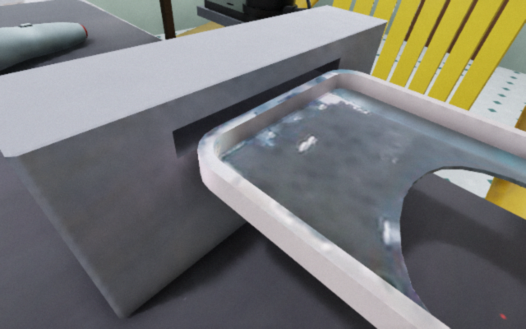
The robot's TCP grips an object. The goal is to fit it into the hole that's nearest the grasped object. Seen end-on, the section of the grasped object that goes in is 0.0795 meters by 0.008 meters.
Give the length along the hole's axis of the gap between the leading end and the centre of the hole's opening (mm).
1.7 mm

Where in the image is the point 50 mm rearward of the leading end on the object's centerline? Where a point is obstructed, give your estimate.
(426, 180)

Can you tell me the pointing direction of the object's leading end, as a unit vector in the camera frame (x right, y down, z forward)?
[-0.73, -0.49, 0.48]

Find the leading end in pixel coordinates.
(279, 105)

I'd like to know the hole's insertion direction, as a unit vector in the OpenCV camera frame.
[-0.73, -0.49, 0.48]

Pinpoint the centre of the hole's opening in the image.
(276, 97)

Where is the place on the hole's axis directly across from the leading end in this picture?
(280, 99)

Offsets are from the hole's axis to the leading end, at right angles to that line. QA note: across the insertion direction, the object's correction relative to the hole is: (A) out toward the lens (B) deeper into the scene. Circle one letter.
A

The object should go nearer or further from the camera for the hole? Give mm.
Nearer, 1.3 mm.

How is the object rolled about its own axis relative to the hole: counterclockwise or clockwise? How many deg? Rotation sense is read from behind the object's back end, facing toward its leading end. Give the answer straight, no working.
counterclockwise, 1 deg
